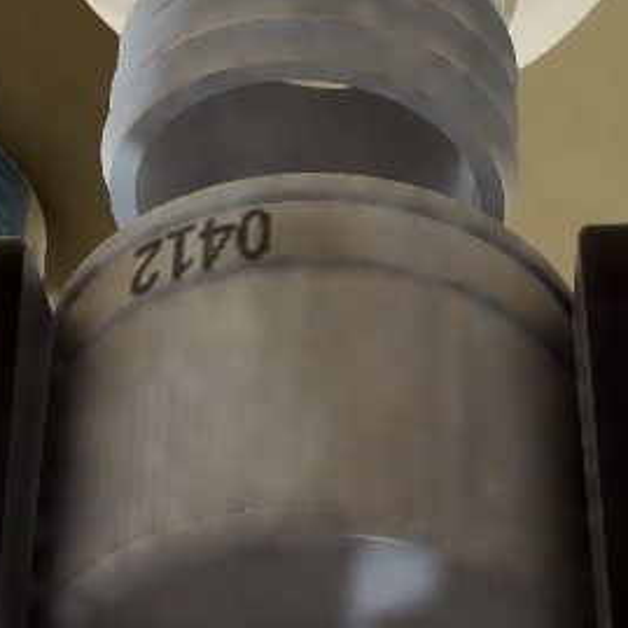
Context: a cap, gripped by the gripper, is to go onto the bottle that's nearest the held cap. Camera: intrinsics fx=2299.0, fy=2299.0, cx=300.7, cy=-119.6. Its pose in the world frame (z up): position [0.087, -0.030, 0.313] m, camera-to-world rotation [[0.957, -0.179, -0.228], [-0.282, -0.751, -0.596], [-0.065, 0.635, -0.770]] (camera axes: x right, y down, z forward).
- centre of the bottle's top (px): [306, 204]
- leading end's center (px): [317, 375]
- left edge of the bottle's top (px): [106, 187]
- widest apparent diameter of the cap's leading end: 554 px
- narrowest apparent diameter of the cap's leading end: 386 px
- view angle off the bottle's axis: 48°
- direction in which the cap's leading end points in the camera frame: [0.02, -0.57, 0.82]
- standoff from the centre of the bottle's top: 13.3 mm
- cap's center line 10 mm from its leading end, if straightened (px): [307, 520]
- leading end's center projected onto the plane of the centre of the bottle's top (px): [330, 206]
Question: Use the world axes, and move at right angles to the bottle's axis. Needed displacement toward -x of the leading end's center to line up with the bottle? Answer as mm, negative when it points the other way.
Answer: 1.4
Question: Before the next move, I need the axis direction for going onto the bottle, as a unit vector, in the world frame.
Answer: [0.00, 0.00, -1.00]
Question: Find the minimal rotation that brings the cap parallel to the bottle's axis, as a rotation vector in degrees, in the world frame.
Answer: [4, -4, 0]
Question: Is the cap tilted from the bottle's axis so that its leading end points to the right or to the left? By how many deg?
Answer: 2° left
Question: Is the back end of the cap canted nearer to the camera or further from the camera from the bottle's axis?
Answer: nearer
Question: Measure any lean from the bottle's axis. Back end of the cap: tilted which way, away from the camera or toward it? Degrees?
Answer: Toward the camera, 5°
